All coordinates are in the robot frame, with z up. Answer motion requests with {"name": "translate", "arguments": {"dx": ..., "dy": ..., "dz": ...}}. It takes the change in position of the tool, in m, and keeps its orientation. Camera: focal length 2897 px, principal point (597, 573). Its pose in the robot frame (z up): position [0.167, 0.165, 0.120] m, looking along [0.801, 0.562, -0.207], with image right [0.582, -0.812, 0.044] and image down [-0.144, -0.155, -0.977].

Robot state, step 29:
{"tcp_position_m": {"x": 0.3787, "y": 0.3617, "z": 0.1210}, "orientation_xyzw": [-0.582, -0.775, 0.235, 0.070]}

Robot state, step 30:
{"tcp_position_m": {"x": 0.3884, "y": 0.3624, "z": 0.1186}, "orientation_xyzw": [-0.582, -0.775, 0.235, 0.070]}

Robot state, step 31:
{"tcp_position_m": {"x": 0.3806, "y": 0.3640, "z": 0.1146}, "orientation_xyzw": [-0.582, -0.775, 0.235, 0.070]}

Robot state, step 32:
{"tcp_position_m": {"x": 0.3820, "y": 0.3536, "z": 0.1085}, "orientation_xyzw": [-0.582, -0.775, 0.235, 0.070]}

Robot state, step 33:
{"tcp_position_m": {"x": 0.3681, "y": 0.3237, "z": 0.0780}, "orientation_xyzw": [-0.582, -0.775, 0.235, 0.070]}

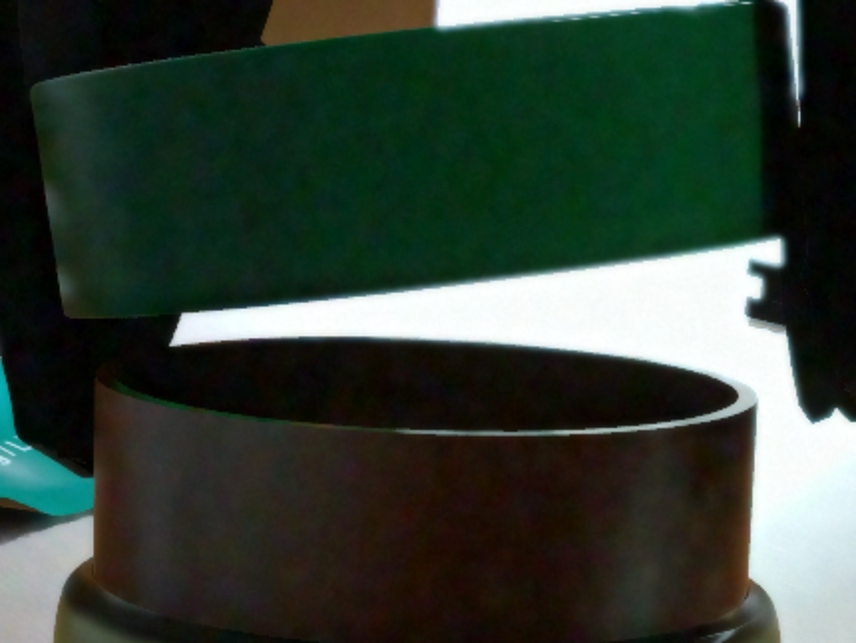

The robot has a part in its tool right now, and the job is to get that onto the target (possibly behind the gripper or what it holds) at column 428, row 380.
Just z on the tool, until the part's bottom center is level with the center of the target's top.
{"name": "translate", "arguments": {"dx": 0.0000, "dy": 0.0000, "dz": -0.0096}}
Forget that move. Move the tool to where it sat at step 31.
{"name": "translate", "arguments": {"dx": 0.0125, "dy": 0.0403, "dz": 0.0366}}
